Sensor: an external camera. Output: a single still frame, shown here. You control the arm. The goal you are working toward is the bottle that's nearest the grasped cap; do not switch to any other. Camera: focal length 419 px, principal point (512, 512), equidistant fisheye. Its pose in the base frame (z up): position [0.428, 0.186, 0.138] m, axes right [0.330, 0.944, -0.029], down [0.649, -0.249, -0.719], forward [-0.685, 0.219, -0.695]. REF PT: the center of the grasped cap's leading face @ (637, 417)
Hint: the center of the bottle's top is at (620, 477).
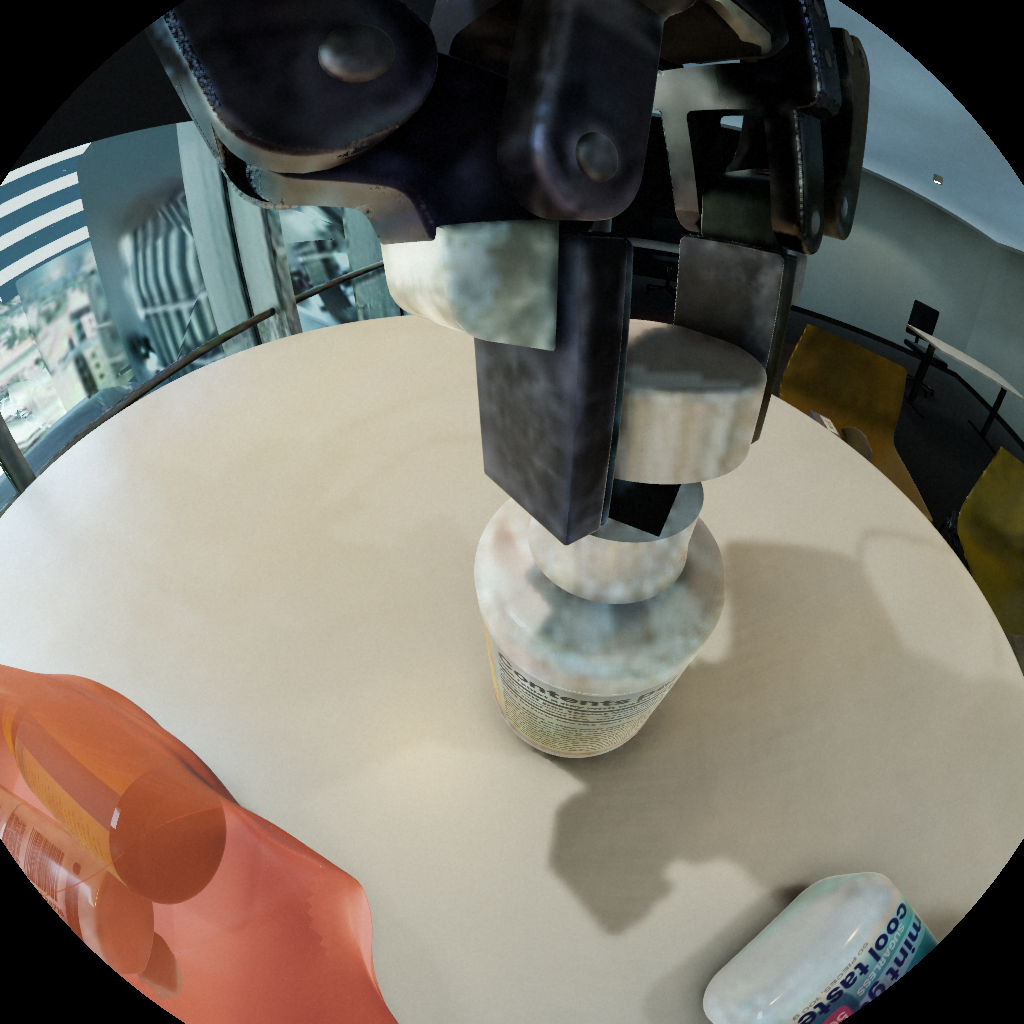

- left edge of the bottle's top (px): (535, 461)
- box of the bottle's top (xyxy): [533, 429, 703, 542]
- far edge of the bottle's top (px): (628, 431)
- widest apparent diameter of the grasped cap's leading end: 228 px
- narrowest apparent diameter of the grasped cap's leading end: 103 px
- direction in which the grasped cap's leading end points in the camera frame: [0.05, 0.77, 0.63]
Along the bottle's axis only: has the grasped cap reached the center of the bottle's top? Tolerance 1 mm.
no
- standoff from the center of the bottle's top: 10.2 mm
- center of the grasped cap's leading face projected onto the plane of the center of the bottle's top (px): (629, 464)
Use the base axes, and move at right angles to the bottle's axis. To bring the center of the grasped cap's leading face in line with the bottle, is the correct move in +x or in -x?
+x
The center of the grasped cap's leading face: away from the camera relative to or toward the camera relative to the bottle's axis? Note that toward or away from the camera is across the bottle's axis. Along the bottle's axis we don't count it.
away
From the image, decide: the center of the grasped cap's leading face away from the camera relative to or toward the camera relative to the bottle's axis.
away
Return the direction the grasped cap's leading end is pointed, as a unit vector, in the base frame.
[0.09, -0.01, -1.00]
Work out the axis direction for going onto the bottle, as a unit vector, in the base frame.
[0.00, 0.00, -1.00]
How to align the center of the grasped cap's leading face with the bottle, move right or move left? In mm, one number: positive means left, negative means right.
+1.2
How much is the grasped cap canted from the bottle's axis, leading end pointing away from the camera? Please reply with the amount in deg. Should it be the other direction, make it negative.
-4
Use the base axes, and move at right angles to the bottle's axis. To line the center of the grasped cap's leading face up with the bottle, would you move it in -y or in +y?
-y
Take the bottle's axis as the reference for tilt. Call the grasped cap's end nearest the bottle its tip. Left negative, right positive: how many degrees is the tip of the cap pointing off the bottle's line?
2°
